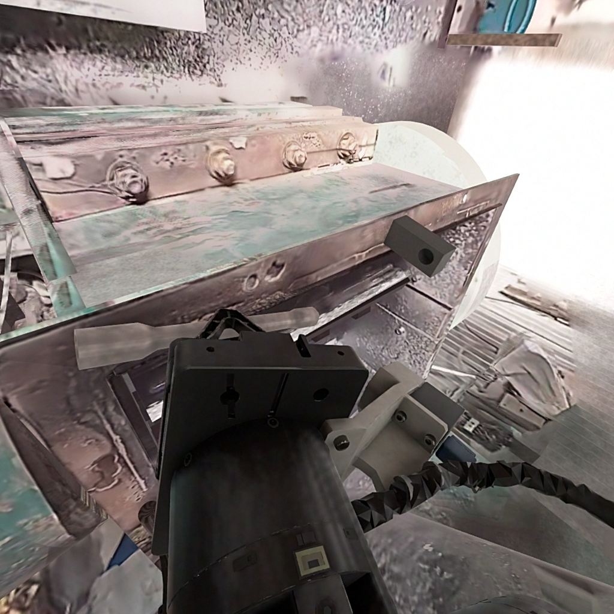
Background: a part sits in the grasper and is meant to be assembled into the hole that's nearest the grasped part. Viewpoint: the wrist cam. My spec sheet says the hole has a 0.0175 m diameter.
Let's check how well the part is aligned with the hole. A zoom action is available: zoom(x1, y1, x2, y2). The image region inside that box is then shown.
zoom(240, 200, 470, 430)
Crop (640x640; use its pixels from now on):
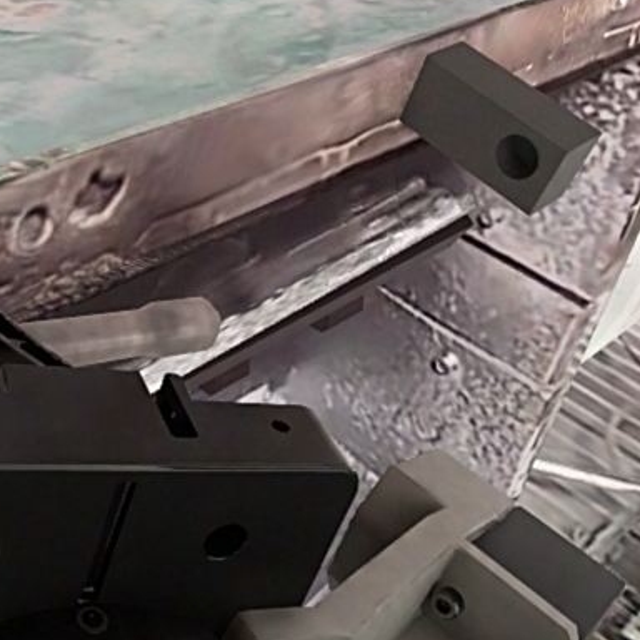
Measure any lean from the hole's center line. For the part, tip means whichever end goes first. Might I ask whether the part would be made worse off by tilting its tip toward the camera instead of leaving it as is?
No
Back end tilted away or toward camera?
toward
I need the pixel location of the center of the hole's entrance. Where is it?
(516, 157)
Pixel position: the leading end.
(208, 322)
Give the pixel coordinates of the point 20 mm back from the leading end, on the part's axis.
(151, 330)
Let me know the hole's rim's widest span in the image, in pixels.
48
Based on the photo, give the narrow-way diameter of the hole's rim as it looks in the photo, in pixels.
41
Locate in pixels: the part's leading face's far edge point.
(194, 329)
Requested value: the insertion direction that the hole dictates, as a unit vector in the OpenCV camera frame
[0.75, -0.38, 0.54]
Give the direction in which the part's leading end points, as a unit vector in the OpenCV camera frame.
[0.76, -0.08, 0.65]
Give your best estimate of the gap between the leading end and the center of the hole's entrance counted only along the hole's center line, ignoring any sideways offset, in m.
0.156
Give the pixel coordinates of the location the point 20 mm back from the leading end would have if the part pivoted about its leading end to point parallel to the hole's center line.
(152, 353)
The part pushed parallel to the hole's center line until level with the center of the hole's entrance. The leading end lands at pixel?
(516, 156)
